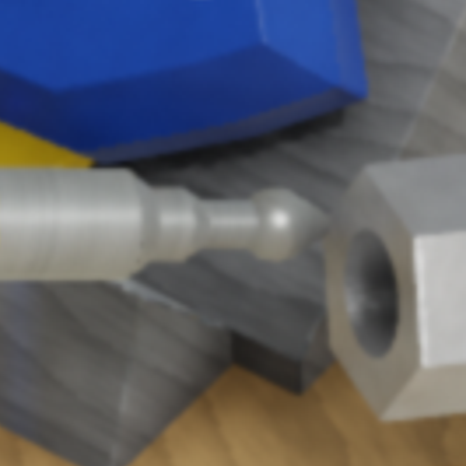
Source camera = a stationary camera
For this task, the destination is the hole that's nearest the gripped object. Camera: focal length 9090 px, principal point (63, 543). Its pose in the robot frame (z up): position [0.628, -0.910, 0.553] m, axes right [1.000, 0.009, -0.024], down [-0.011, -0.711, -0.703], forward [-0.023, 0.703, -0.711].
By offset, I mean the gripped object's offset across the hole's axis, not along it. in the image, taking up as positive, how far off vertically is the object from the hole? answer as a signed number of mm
+5.9 mm
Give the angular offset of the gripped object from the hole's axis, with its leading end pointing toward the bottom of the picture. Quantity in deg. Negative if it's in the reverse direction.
6
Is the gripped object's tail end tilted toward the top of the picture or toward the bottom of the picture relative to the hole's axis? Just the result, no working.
Up
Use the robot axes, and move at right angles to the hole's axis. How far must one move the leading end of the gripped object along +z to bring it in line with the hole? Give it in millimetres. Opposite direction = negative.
0.1
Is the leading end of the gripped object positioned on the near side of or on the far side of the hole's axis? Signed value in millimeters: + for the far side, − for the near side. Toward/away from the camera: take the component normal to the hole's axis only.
6.7
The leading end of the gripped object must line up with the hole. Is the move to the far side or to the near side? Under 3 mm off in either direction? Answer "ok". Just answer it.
Near side
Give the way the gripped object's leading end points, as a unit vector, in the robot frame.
[0.93, 0.26, -0.26]
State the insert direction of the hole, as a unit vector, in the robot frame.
[0.91, 0.35, -0.21]
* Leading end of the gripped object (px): (327, 224)
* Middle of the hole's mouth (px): (371, 293)
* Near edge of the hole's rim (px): (397, 291)
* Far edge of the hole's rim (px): (345, 296)
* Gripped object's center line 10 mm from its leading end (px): (212, 224)
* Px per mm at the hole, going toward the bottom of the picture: 12.4
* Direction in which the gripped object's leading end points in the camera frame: [0.94, -0.01, 0.35]
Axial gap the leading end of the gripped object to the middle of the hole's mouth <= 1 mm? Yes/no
Yes
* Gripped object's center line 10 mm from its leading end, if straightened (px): (214, 236)
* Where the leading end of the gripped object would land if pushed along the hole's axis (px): (330, 224)
